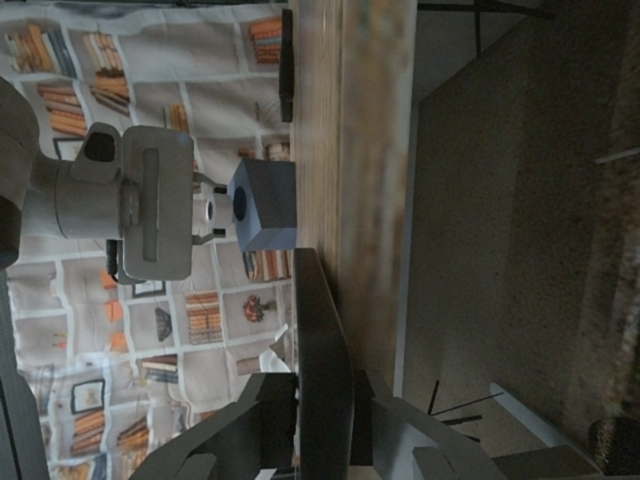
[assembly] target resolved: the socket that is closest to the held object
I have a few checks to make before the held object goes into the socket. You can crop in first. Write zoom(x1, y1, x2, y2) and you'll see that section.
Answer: zoom(170, 150, 270, 250)
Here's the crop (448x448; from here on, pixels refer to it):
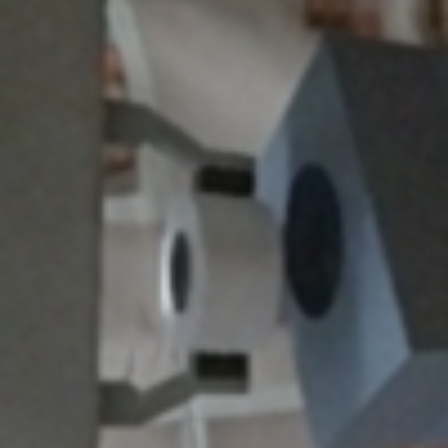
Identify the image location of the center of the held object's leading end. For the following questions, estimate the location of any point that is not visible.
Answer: (256, 276)
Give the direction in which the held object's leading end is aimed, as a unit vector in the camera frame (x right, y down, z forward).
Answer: [0.77, 0.00, 0.63]
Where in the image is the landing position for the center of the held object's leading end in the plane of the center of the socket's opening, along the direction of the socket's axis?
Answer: (299, 277)
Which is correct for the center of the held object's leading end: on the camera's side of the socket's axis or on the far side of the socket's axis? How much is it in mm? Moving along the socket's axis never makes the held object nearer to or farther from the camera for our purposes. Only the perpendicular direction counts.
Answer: Hard to tell from this view: somewhere between 0 mm and 17 mm to the far side. A closer look or another angle would help.
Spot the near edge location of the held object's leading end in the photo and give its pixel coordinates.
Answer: (282, 278)
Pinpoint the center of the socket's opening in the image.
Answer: (311, 242)
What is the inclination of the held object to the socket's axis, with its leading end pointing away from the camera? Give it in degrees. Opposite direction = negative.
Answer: -1.4
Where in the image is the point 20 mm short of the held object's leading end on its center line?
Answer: (195, 272)
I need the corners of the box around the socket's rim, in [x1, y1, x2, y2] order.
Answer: [283, 162, 343, 320]
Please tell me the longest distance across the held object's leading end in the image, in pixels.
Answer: 153 px
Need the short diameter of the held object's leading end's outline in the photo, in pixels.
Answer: 48 px
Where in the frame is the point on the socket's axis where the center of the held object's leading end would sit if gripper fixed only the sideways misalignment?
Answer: (268, 240)
